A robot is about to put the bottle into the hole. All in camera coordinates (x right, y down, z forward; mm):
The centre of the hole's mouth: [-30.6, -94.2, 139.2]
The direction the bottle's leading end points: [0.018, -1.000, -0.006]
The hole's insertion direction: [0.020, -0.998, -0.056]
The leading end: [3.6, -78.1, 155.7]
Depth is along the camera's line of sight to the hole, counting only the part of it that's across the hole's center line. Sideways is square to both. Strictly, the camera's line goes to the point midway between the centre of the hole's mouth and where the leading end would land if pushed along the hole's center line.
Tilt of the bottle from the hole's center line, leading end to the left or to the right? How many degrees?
0°
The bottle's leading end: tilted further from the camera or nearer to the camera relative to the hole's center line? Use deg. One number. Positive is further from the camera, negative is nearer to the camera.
3
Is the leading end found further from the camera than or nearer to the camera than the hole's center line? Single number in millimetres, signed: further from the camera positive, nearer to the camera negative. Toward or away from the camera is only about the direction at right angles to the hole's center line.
12.1
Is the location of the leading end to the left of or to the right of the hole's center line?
Right
